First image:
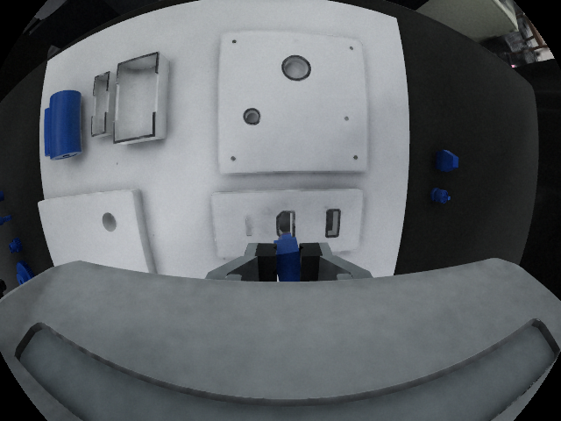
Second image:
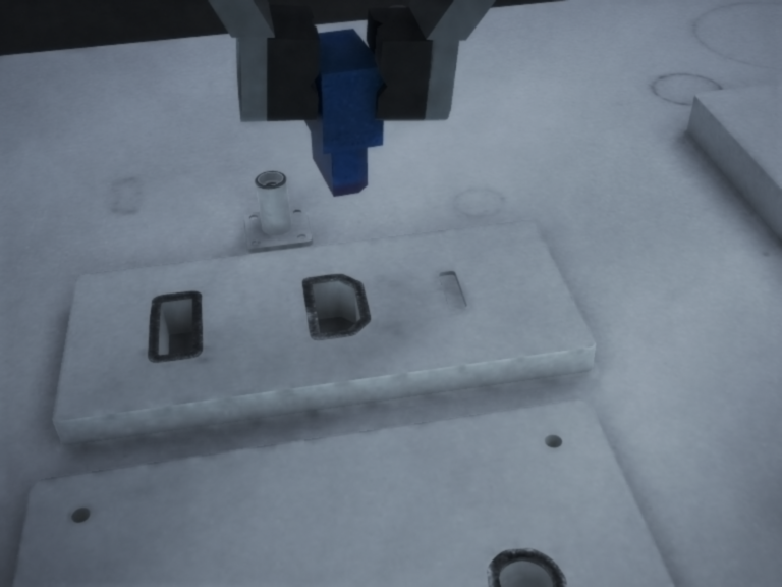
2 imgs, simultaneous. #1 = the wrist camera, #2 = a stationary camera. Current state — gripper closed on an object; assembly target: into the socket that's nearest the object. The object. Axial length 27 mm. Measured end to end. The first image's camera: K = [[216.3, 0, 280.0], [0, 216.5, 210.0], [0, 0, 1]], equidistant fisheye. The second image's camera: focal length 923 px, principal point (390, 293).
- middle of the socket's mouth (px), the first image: (285, 225)
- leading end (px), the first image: (286, 246)
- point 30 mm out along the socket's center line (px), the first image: (291, 240)
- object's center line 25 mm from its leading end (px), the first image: (290, 268)
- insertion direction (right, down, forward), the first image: [-0.09, -0.25, 0.96]
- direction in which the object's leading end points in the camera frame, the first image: [-0.06, -0.29, 0.96]
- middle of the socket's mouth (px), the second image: (336, 304)
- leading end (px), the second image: (341, 174)
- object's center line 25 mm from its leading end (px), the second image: (335, 62)
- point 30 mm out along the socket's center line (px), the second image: (326, 196)
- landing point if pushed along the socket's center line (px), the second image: (350, 297)
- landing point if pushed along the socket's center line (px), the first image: (281, 228)

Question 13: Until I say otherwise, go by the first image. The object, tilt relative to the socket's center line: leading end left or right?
right

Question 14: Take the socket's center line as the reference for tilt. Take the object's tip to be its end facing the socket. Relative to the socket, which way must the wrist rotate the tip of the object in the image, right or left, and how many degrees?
Left, 2.2 degrees

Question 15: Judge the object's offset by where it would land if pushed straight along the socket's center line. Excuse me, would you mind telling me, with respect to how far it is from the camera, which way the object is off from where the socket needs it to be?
Too far from the camera

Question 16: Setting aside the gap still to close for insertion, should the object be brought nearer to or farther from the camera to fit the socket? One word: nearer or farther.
nearer

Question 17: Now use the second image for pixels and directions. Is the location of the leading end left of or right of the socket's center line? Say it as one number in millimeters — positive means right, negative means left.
3.4

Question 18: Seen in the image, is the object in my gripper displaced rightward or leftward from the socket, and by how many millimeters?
Rightward, 3.4 mm

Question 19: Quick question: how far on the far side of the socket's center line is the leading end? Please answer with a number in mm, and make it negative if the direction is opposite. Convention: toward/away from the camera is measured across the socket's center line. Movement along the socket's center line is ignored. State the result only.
2.4

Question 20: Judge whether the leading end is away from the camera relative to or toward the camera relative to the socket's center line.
away
